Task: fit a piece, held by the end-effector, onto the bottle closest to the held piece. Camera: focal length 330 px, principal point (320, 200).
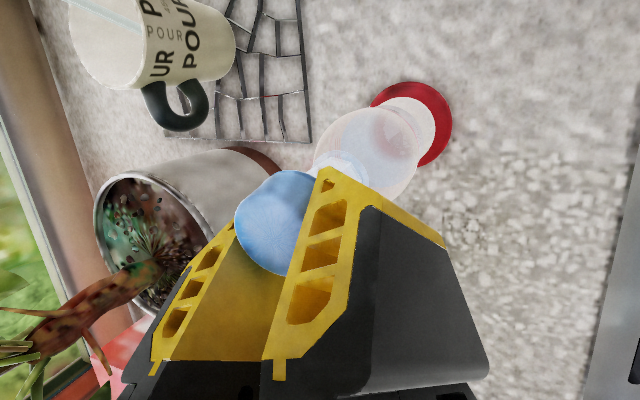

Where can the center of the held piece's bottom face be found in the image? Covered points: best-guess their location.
(300, 210)

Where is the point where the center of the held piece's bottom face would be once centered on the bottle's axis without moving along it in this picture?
(288, 221)

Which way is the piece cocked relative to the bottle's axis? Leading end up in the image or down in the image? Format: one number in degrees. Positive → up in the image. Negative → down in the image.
9.3

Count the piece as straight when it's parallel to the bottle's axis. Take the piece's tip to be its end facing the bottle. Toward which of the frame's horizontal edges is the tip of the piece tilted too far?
Toward the top edge

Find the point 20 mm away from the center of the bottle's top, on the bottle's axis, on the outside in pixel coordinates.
(306, 207)

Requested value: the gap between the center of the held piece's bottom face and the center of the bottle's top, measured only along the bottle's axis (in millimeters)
35.0

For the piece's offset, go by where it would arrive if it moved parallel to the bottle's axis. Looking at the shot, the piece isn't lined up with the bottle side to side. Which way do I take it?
Left

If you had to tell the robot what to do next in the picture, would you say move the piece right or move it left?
I'd say move it left.

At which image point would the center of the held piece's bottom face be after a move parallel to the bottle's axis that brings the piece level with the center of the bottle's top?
(334, 183)

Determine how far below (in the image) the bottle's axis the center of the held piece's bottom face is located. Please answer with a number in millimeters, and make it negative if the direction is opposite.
-5.2

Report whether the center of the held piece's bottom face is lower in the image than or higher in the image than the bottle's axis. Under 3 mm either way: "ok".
higher

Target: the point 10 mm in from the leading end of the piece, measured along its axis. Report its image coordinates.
(286, 225)

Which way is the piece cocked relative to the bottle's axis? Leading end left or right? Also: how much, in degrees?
0.7° right

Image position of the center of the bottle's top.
(324, 192)

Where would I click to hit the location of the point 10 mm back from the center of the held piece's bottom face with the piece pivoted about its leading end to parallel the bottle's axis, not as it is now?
(286, 220)
